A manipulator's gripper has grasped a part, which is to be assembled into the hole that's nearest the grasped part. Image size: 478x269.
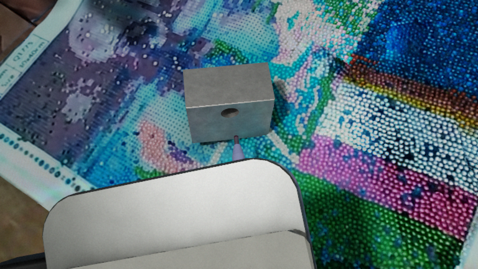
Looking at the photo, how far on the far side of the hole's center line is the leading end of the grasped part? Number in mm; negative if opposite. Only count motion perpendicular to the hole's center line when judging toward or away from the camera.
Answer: -0.4
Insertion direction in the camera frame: [-0.12, -0.88, 0.46]
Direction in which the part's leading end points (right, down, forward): [-0.10, -0.83, 0.55]
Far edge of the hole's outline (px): [230, 117]
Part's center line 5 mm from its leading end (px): [236, 144]

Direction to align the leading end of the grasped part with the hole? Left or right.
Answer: Left

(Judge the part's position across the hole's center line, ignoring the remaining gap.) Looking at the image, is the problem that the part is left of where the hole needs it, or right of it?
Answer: It's right of it.
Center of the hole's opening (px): [230, 112]

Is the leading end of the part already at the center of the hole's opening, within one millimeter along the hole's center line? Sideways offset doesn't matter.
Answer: No
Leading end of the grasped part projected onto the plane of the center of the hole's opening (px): [232, 112]
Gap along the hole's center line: 15.1 mm
